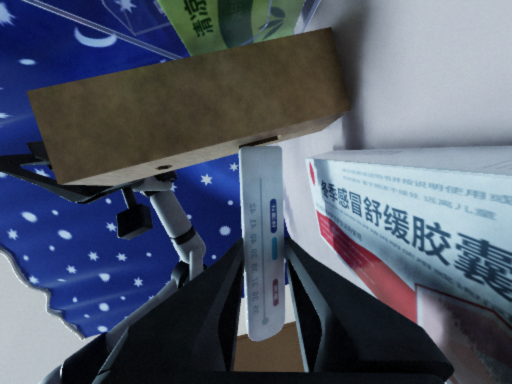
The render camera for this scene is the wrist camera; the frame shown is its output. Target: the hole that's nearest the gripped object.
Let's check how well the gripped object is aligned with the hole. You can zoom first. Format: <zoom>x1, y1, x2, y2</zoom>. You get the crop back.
<zoom>170, 100, 360, 290</zoom>
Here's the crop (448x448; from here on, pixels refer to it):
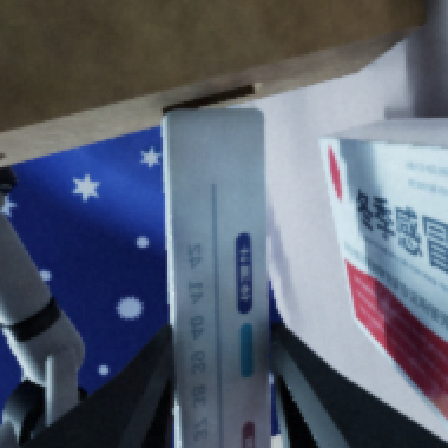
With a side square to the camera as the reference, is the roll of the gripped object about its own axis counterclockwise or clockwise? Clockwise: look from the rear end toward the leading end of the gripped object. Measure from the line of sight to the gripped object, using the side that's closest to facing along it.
clockwise
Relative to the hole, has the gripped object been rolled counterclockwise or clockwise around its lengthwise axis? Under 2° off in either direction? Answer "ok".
clockwise
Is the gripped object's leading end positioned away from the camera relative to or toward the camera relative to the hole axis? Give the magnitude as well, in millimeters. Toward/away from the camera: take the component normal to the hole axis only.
Can't tell exactly from this view: somewhere between 9.0 mm toward and 3.0 mm away. A closer look or another angle would help.
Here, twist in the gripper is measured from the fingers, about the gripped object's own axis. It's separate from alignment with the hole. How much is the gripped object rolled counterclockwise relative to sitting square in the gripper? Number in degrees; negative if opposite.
-19
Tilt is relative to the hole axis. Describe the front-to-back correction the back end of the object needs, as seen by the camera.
Leaning toward the camera
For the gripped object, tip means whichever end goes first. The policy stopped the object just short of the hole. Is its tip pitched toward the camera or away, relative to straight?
Its tip is pitched toward the camera.
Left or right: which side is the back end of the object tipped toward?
Left
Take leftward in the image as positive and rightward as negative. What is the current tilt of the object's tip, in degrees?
-14°
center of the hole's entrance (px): (211, 100)
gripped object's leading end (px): (213, 109)
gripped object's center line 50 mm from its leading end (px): (218, 280)
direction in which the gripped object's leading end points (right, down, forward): [-0.04, -0.99, -0.11]
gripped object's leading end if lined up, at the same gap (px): (214, 111)
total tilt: 14°
